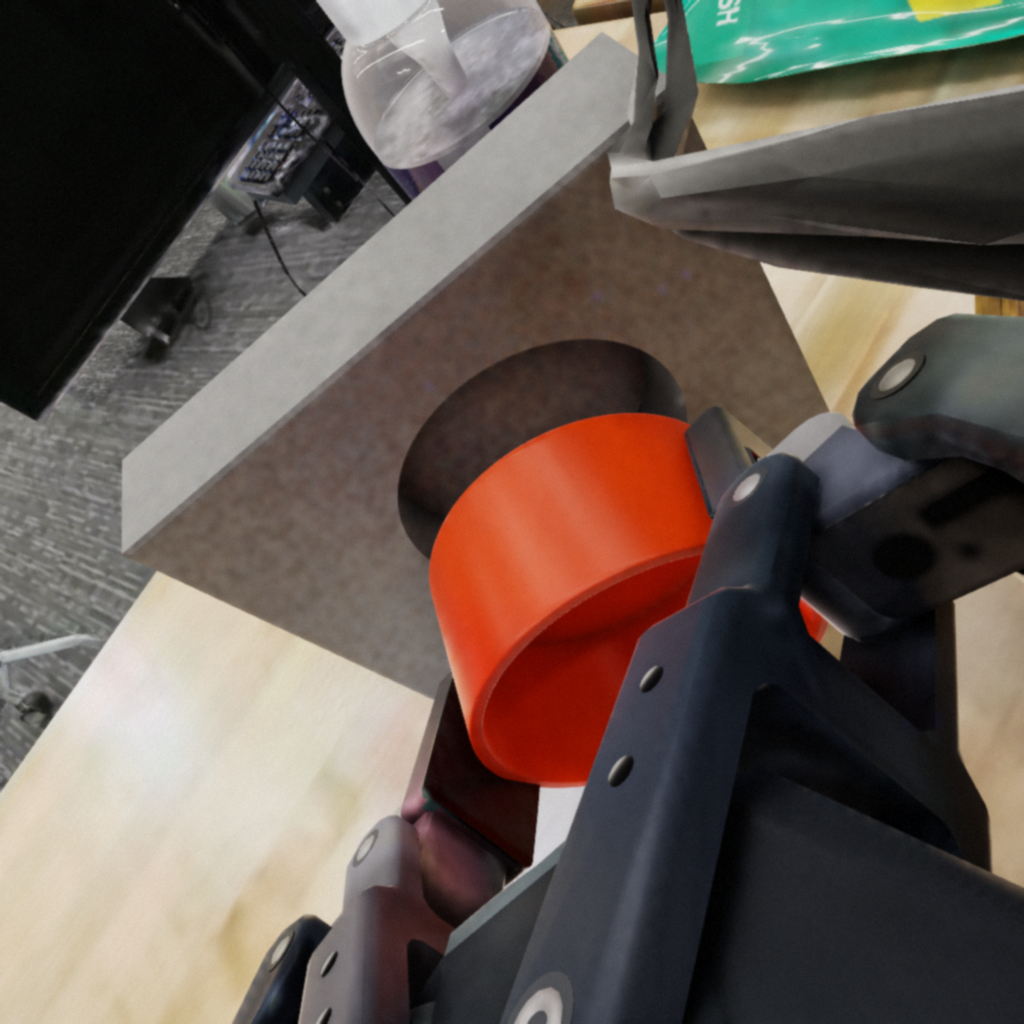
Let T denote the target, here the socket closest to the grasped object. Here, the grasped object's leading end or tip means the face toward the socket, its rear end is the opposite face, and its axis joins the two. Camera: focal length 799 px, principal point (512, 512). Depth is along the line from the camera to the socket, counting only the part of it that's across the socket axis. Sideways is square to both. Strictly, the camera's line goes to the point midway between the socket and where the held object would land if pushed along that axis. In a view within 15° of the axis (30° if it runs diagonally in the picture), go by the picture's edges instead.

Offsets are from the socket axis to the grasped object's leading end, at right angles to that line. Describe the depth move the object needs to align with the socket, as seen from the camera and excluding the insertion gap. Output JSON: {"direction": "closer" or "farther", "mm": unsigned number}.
{"direction": "closer", "mm": 0.9}
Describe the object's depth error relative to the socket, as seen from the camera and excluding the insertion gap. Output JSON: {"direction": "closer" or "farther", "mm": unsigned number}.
{"direction": "farther", "mm": 0.9}
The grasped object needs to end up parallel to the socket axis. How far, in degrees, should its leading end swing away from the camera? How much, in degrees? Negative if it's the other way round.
-1
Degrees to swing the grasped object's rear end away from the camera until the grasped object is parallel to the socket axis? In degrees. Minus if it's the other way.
1
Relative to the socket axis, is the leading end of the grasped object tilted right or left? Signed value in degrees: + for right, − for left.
1
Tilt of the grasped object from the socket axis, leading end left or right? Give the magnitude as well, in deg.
1° right
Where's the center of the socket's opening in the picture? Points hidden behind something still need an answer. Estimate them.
(548, 473)
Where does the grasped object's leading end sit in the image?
(581, 537)
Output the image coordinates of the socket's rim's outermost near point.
(489, 366)
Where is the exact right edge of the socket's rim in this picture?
(684, 397)
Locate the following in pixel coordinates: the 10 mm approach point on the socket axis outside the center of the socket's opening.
(566, 506)
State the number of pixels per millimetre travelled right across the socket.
5.0
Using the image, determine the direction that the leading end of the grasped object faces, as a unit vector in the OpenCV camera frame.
[-0.30, -0.67, 0.68]
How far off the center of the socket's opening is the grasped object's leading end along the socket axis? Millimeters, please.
17.8 mm
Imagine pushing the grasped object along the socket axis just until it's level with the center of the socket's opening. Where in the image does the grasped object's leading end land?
(547, 476)
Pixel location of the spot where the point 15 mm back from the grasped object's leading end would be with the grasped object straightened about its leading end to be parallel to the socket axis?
(613, 596)
